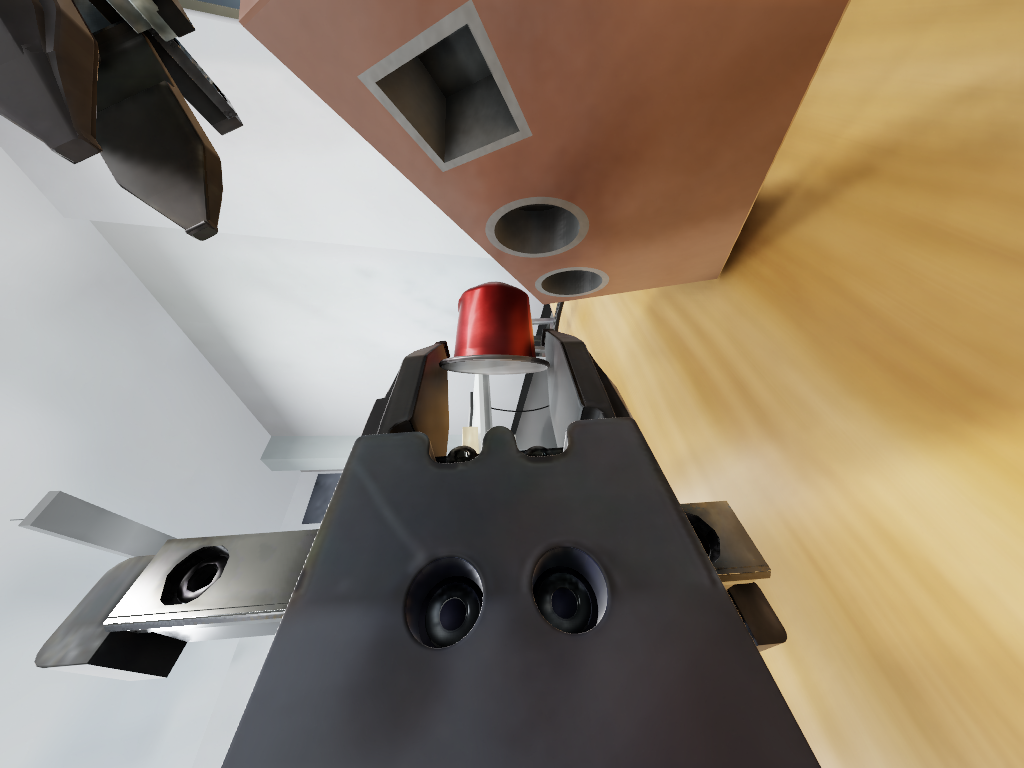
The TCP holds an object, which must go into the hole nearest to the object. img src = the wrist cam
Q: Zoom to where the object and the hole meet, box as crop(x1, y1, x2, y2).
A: crop(360, 170, 680, 490)
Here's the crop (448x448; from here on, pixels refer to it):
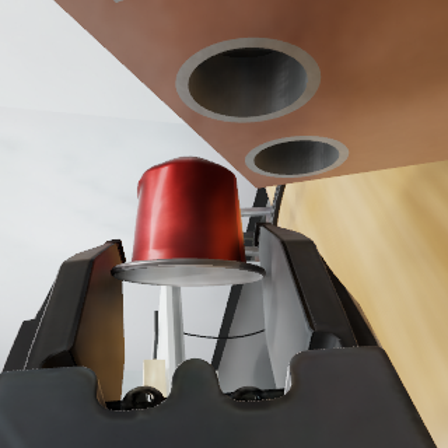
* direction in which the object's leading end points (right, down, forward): [0.00, -1.00, 0.08]
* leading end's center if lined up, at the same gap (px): (247, 157)
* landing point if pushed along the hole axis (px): (190, 97)
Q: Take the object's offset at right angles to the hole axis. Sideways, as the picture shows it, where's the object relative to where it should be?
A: Too far left
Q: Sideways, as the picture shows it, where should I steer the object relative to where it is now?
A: Further right
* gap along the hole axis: 17.4 mm
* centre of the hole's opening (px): (247, 87)
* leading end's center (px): (189, 165)
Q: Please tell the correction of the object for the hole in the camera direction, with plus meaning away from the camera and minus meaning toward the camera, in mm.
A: -4.6 mm
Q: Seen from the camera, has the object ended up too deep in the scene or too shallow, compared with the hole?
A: Too deep
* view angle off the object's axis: 68 degrees
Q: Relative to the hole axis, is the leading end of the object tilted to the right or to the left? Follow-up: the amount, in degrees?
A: 0 degrees
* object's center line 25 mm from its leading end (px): (188, 265)
